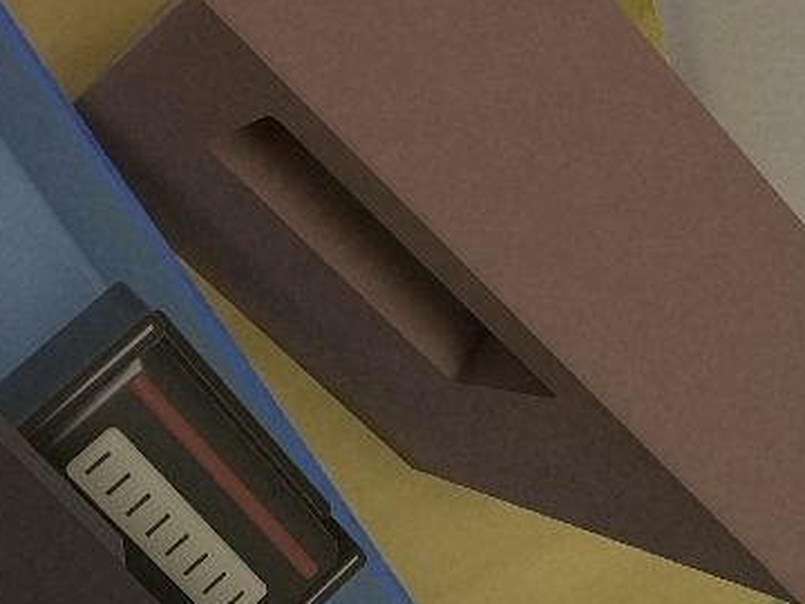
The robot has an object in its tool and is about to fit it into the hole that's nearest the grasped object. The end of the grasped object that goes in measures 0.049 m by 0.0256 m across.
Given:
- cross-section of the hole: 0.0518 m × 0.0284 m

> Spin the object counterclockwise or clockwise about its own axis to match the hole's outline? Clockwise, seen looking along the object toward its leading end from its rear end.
Counterclockwise

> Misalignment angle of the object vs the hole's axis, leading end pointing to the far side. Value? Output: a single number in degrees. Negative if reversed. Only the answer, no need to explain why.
-5

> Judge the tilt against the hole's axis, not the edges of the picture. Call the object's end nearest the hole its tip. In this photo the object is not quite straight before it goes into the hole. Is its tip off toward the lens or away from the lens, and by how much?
Toward the lens, 5°

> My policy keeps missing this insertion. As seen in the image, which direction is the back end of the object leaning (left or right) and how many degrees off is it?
Left, 9 degrees

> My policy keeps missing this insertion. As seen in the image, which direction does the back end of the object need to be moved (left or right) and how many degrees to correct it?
Right, 9 degrees

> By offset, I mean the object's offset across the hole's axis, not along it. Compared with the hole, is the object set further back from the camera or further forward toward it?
Further back

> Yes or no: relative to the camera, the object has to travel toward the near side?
Yes

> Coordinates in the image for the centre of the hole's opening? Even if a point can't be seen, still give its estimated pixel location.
(373, 266)

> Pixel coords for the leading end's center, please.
(249, 411)

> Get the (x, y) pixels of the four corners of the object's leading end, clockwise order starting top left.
(126, 273), (162, 307), (377, 554), (316, 491)

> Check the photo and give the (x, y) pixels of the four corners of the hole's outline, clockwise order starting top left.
(203, 143), (271, 113), (560, 400), (450, 380)

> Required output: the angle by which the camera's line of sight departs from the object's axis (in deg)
89 degrees

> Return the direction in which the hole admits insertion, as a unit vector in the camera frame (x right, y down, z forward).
[0.62, -0.76, 0.22]

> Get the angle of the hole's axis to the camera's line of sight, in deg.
73 degrees

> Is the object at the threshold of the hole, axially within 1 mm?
No

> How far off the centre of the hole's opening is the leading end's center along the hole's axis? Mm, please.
23.4 mm

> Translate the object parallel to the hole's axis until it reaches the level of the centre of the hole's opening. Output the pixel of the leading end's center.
(348, 289)

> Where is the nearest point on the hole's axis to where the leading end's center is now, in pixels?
(264, 402)

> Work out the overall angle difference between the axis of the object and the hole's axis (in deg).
11 degrees
